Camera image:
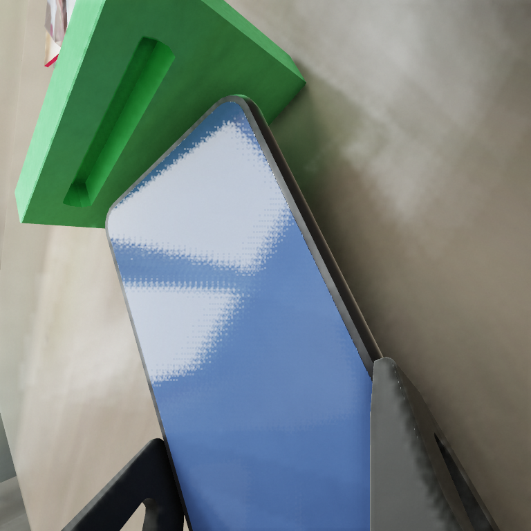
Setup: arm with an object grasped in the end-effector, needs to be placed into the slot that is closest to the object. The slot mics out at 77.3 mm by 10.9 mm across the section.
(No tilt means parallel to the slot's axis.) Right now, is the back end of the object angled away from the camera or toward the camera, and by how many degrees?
Away from the camera, 2 degrees
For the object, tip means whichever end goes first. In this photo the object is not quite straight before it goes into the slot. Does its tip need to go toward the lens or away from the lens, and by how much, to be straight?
Away from the lens, 2°
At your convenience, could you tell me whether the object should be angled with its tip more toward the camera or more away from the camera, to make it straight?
Away
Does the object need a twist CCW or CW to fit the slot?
It needs a 10° twist CCW.
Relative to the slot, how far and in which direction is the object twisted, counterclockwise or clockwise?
It's twisted 10° clockwise.
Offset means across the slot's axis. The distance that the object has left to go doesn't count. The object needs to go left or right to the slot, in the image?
Left
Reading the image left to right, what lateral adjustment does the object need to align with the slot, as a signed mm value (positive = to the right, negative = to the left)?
-16 mm
